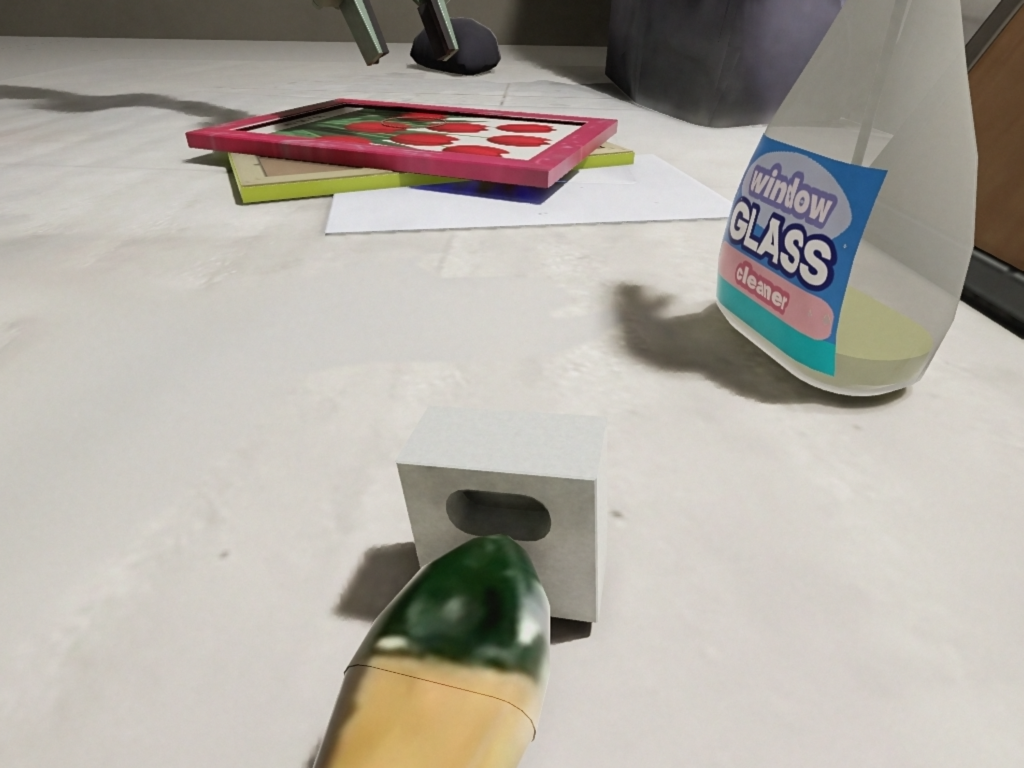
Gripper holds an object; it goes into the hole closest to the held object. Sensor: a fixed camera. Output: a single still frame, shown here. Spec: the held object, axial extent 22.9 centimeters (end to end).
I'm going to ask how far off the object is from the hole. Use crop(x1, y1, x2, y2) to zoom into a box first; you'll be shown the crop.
crop(350, 338, 780, 768)
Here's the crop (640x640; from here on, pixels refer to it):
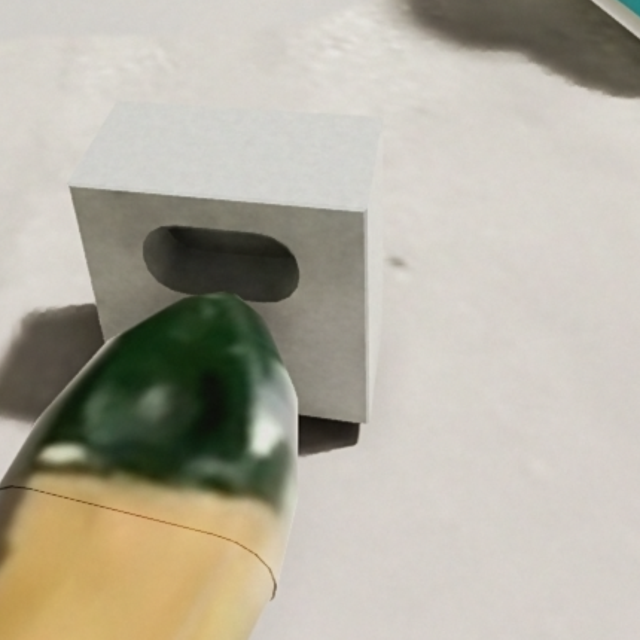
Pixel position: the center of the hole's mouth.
[219, 264]
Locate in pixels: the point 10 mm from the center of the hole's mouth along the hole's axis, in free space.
[203, 311]
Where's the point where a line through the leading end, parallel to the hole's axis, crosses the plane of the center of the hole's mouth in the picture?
[234, 285]
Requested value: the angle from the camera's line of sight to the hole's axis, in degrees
46.8 degrees
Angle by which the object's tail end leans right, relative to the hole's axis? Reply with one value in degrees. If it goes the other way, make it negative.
-3.8
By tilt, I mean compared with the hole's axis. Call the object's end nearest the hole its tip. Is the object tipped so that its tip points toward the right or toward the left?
Its tip points toward the right.
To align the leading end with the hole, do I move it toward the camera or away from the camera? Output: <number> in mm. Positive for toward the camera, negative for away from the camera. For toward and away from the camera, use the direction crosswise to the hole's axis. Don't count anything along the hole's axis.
3
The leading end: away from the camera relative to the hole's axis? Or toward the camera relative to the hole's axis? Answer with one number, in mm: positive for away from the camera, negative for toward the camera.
3
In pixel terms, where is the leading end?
[229, 300]
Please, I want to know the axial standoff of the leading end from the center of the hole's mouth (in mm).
3 mm
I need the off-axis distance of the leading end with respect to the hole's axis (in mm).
5 mm
